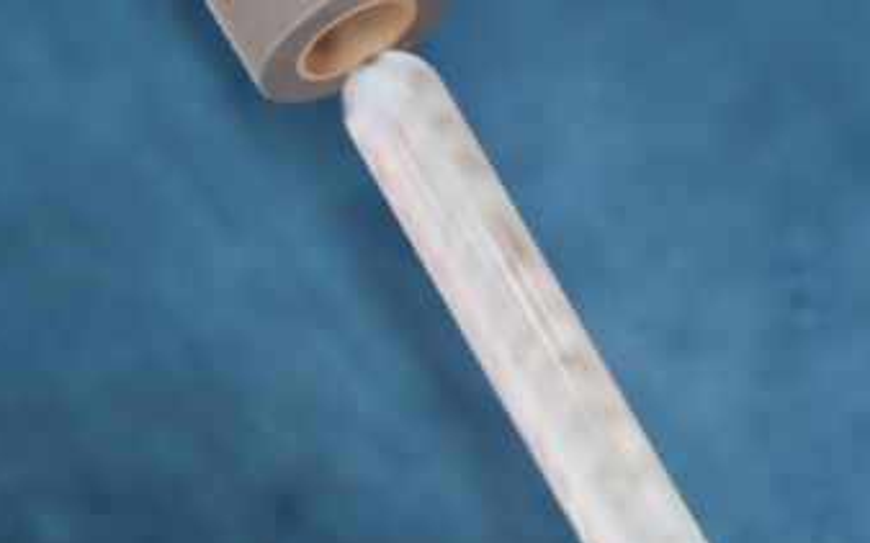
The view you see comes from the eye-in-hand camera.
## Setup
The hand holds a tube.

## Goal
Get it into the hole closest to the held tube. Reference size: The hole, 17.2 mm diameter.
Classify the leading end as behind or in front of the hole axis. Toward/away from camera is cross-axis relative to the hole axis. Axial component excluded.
In front
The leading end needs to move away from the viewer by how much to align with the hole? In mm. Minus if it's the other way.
2.8
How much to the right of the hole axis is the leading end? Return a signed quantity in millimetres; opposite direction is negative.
-0.1
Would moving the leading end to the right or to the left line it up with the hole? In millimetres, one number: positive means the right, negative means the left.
0.1
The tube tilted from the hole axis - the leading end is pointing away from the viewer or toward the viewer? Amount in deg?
Away, 4 degrees
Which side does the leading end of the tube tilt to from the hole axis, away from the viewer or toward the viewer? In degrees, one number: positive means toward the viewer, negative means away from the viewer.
-4
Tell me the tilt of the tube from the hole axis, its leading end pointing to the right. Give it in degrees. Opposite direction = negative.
1
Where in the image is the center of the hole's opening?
(357,39)
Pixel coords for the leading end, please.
(370,61)
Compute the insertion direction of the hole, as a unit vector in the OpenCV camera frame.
[-0.52, -0.86, -0.02]
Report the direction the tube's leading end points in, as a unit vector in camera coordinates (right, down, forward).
[-0.49, -0.87, 0.06]
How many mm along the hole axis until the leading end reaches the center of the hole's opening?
4.8 mm
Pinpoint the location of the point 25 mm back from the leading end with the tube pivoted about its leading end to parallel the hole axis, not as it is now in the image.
(460,211)
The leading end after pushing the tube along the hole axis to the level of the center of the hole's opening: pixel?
(352,33)
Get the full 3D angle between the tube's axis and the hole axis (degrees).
5 degrees
